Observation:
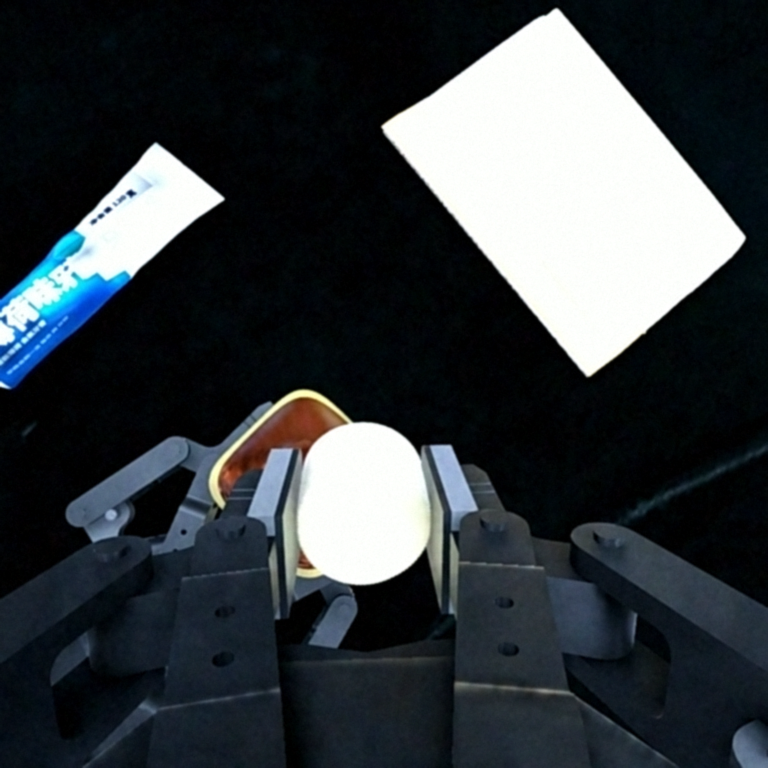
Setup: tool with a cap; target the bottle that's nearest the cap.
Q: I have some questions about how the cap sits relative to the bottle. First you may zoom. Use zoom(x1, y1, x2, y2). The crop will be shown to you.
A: zoom(220, 300, 480, 560)
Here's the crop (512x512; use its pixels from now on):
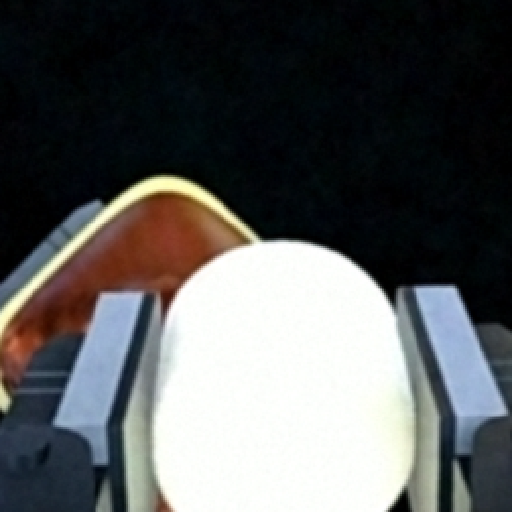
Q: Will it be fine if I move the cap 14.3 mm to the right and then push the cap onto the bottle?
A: No. That move goes the wrong way. Swing the cap's rear end 4.3° to the right and 24.8° toward the top of the picture, pivoting on its leading end. Shift the cap 14.3 mm to the left. Then push it straight on.
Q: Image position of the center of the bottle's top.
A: [169, 356]
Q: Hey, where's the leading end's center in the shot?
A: [283, 351]
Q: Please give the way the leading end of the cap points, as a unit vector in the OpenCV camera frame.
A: [-0.04, -0.28, 0.96]
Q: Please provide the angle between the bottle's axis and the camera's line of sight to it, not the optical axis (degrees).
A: 0.4
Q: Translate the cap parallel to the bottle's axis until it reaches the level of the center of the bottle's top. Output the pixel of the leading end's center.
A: [264, 351]
